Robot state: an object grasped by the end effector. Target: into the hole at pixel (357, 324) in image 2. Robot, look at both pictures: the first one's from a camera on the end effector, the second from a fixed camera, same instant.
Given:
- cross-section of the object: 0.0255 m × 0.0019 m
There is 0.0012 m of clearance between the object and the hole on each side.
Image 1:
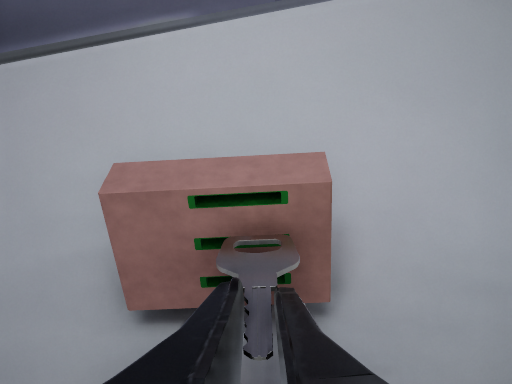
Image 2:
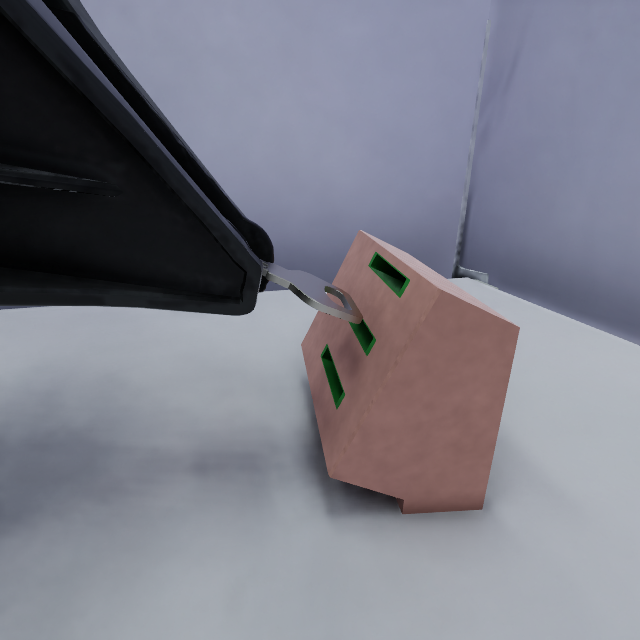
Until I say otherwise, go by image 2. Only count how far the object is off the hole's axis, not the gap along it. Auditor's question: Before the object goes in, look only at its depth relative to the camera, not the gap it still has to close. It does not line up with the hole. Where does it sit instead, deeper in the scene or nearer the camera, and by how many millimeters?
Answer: Nearer the camera, 6.8 mm
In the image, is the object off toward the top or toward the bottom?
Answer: Top
